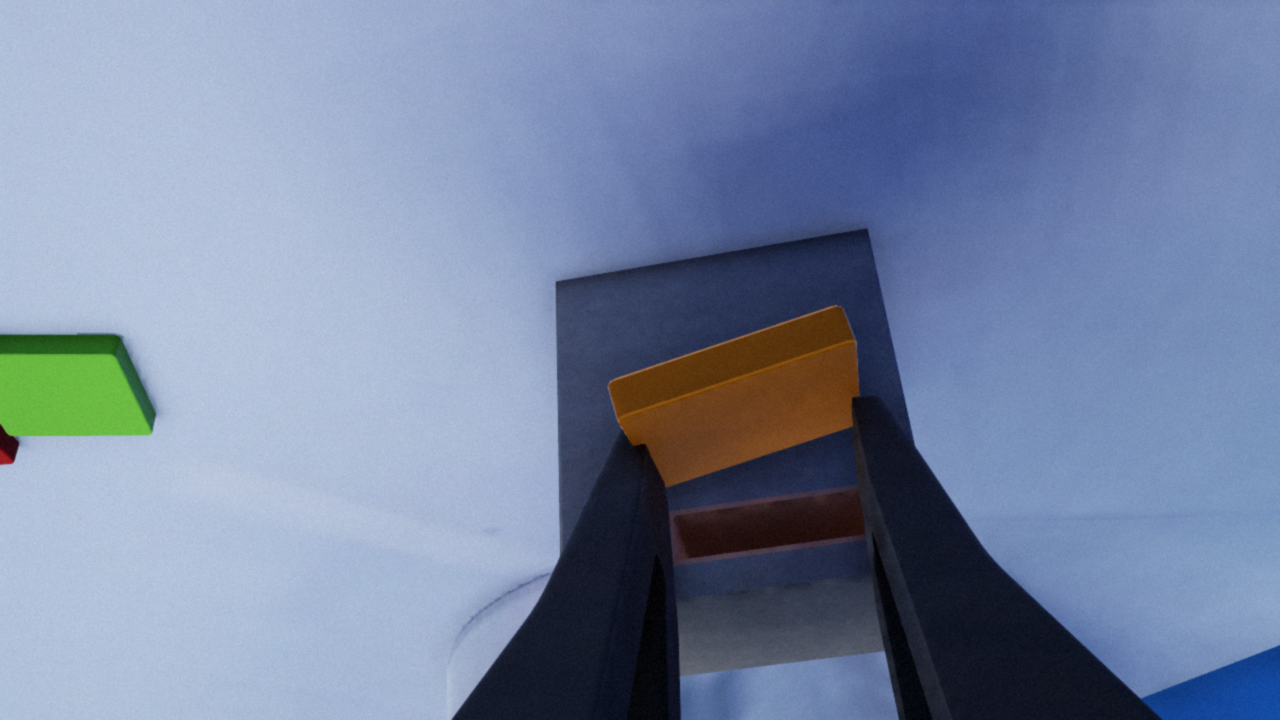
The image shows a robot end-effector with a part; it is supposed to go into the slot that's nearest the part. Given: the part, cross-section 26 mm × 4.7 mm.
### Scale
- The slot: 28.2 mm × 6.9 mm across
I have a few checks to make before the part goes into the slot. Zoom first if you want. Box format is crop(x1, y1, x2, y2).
crop(640, 230, 1070, 660)
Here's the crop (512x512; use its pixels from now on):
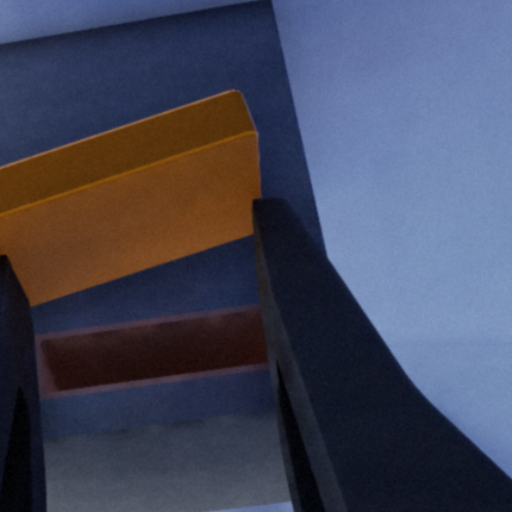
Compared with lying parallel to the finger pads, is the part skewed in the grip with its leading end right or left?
Right
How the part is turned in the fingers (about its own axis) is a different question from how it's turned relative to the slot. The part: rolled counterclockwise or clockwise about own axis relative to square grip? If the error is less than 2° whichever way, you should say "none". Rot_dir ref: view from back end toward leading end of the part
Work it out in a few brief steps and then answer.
Across its leading end, its midline runs from (17, 289) to (256, 211)
Square in the fingers, that would run from (12, 266) to (262, 234)
So it's rolled about 12° counterclockwise
Answer: Counterclockwise
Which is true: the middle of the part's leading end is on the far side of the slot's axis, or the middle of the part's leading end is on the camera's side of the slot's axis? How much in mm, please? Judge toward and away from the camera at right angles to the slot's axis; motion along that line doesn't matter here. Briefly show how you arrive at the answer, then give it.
Leading end at (136, 250), slot at (159, 350)
Gap along the axis ≈ 23.9 mm
Pushed straight in, it lands at (160, 353)
Its miss has a component of 3.3 px towards the camera
Scale that way ≈ 7.71 px/mm
Offset = 3.3 / 7.71 = 0.4 mm
Answer: 0.4 mm to the camera's side
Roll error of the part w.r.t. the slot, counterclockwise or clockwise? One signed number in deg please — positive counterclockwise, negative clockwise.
+10
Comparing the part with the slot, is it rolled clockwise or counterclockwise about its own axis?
Counterclockwise
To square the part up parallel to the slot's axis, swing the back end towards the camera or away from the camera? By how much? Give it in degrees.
12° away
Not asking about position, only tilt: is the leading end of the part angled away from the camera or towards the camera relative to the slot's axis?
Away
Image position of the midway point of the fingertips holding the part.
(136, 253)
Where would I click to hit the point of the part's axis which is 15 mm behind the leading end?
(120, 200)
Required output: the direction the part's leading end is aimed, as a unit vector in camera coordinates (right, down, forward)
[0.19, 0.38, 0.91]
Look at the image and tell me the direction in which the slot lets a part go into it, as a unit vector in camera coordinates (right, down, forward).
[0.20, 0.56, 0.81]
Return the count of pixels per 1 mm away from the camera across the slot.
7.7
